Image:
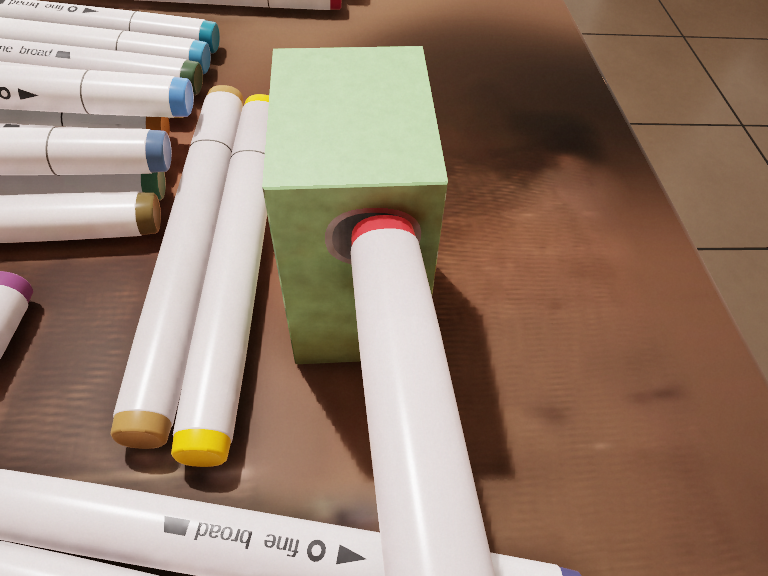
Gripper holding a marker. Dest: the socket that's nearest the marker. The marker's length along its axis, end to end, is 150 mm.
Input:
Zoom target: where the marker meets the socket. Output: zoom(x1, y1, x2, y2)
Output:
zoom(140, 160, 490, 510)
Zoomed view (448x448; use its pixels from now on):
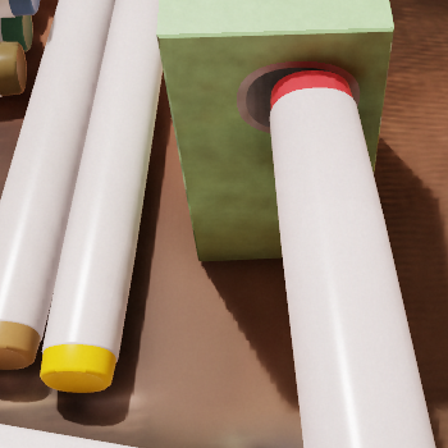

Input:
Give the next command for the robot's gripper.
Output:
Tilt the marker's back end 3° left and 4° away from the camera, pivoting on its leading end. Move the marker 0.0022 m left and 0.0034 m away from the camera. Then push it straight in.
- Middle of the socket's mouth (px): (298, 100)
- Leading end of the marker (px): (309, 94)
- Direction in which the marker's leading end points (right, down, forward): [-0.12, -0.74, 0.66]
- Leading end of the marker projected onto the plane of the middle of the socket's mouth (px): (309, 86)
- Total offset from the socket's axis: 0.0040 m
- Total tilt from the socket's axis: 5°
